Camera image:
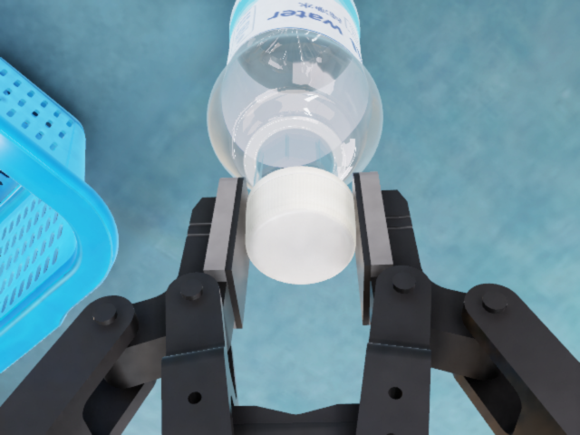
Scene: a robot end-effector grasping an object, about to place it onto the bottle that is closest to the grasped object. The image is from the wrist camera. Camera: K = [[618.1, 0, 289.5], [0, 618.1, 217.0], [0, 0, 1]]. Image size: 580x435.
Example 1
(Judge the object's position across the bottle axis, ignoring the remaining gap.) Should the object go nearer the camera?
Yes
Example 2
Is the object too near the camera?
No
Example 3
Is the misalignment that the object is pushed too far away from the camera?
Yes
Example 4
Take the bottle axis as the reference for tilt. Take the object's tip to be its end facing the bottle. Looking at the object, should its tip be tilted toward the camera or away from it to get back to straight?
away
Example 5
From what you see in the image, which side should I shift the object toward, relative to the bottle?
The left
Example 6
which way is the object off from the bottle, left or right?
right
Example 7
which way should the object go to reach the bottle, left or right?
left
